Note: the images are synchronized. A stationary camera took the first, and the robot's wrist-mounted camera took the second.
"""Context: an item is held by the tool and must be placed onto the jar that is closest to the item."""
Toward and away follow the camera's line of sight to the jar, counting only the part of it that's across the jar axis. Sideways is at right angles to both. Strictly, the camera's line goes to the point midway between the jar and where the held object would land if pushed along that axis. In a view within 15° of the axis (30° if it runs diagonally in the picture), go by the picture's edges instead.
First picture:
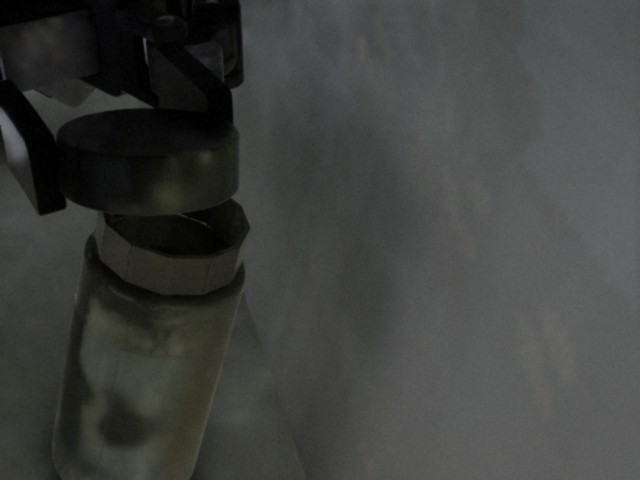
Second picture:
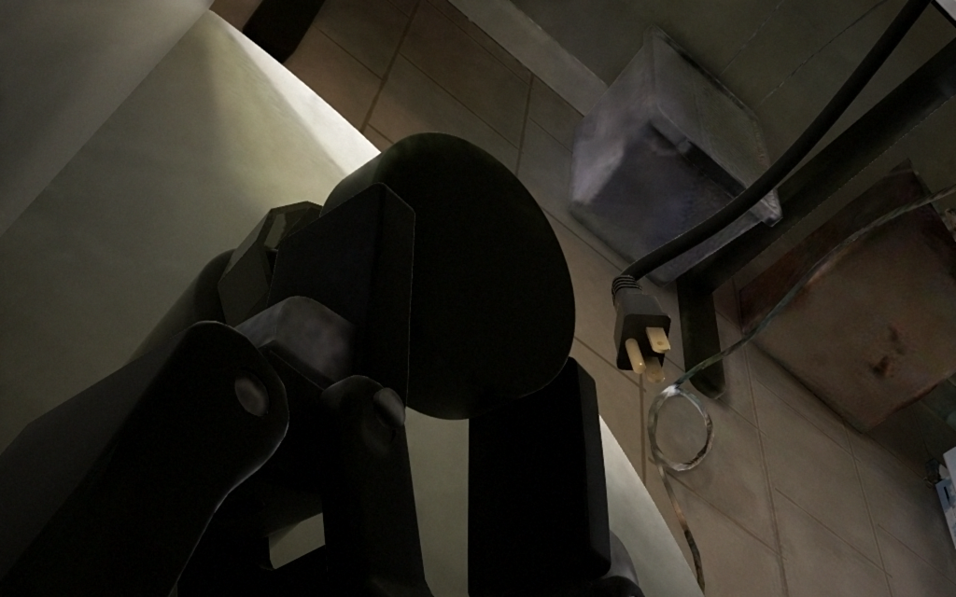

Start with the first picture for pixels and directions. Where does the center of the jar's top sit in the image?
(176,214)

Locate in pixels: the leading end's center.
(150,185)

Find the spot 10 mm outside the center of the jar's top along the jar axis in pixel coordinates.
(183,181)

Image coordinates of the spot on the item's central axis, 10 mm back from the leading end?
(149,147)

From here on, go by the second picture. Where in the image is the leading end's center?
(421,291)

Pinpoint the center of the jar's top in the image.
(356,290)

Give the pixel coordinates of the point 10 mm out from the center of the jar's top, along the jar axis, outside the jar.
(393,252)

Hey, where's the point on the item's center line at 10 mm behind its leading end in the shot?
(463,268)

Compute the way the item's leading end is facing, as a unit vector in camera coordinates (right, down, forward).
[-0.69, 0.36, 0.63]

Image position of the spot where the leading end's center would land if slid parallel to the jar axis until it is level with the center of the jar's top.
(393,320)

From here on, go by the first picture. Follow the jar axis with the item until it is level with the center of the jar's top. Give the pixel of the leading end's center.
(145,211)

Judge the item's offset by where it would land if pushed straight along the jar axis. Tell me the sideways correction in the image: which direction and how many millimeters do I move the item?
Right, 8 mm

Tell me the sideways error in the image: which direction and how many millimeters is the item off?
Left, 8 mm

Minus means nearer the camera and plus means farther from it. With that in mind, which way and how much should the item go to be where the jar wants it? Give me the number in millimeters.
+1 mm

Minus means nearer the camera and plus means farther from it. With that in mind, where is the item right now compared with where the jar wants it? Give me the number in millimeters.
-1 mm

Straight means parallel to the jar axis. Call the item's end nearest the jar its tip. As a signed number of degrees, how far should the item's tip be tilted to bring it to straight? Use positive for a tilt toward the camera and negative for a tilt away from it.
-12°

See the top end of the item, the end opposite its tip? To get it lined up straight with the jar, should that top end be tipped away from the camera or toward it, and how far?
Toward the camera, 12 degrees.

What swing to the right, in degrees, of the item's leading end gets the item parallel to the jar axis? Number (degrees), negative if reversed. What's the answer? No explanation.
-11

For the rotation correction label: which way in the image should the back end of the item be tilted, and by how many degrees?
Right, 11°

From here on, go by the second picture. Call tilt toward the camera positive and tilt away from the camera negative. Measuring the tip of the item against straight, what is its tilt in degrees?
-12°

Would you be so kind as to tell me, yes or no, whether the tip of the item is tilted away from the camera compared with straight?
Yes
